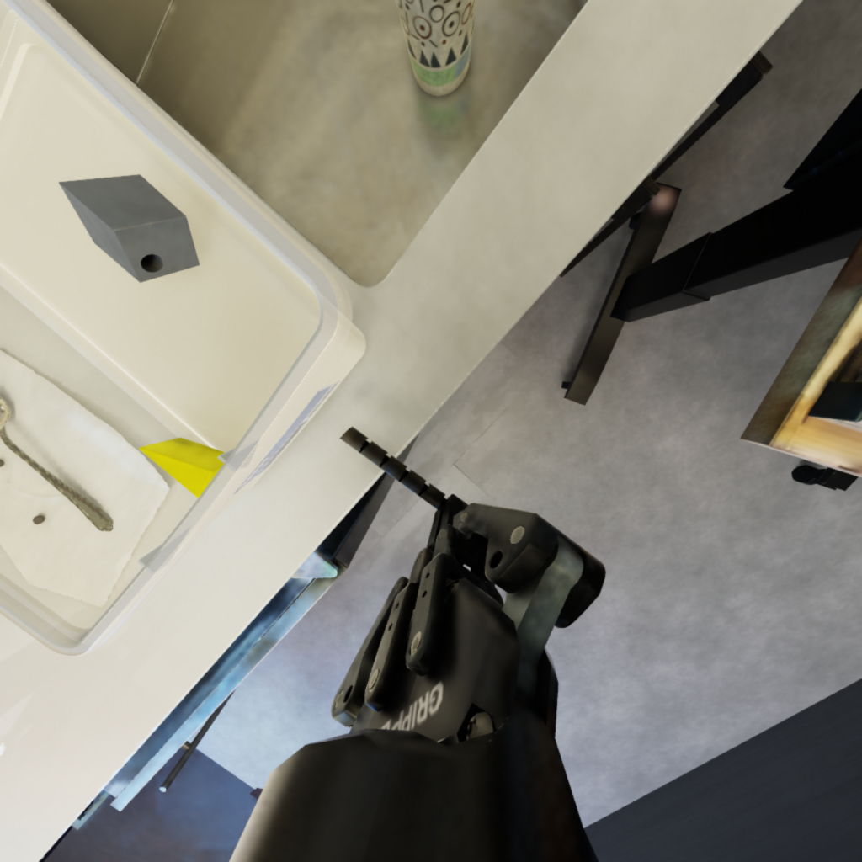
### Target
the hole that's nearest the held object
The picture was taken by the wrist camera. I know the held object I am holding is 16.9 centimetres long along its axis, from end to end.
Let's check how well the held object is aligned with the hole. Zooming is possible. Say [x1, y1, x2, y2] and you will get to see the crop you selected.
[30, 170, 400, 540]
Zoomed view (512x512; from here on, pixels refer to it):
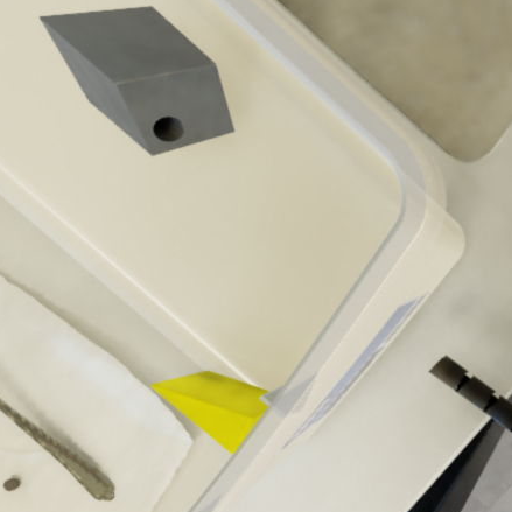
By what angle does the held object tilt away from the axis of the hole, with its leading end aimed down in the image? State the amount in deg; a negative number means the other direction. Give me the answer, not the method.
+5.2
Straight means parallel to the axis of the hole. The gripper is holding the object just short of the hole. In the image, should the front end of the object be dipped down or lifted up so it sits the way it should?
up
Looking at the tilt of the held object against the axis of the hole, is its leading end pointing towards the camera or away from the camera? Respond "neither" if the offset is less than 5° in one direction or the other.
neither
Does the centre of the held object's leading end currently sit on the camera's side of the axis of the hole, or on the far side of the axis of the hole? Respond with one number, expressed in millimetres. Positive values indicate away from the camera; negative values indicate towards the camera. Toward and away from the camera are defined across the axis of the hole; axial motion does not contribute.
0
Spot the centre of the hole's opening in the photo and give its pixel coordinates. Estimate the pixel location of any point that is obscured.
(169, 129)
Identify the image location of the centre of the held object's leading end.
(436, 362)
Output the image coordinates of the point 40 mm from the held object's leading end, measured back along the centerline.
(507, 414)
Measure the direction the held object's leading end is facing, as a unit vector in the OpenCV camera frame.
[-0.80, -0.60, -0.07]
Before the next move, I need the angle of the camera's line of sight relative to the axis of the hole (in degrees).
46.2°
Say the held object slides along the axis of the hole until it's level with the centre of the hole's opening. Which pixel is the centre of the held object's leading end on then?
(168, 128)
